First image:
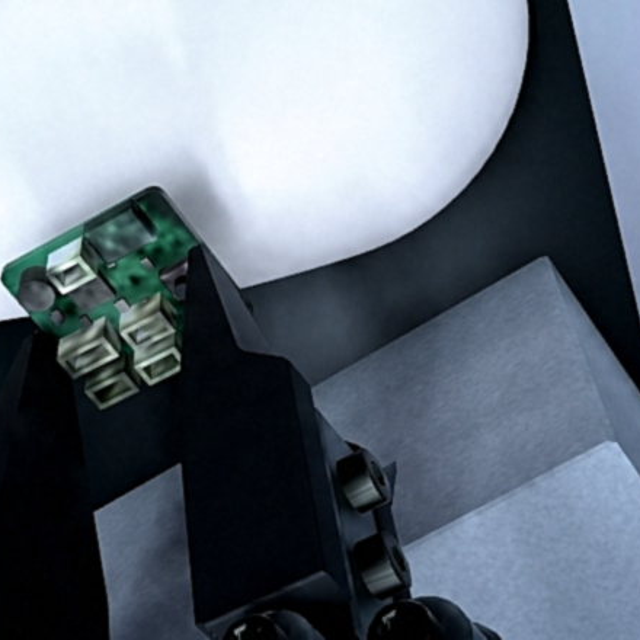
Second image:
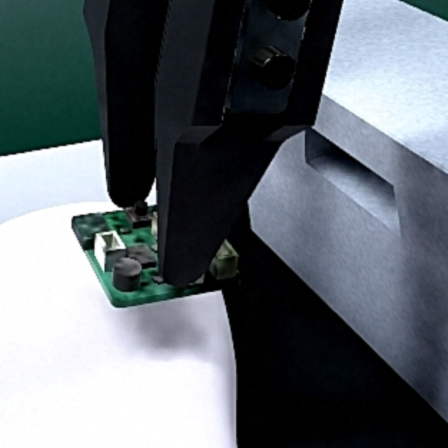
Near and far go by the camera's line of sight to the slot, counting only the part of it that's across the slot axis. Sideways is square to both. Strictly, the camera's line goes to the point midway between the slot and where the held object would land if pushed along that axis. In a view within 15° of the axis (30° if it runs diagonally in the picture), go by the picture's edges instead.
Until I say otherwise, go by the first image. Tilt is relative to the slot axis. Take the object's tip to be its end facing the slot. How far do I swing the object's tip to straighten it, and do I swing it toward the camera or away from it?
12°, toward the camera
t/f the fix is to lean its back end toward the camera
false
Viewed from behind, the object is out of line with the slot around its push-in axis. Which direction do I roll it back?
Counterclockwise
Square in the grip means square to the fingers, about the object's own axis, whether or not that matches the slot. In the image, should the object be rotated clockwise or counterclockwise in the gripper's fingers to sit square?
counterclockwise
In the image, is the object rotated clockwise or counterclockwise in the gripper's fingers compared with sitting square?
clockwise
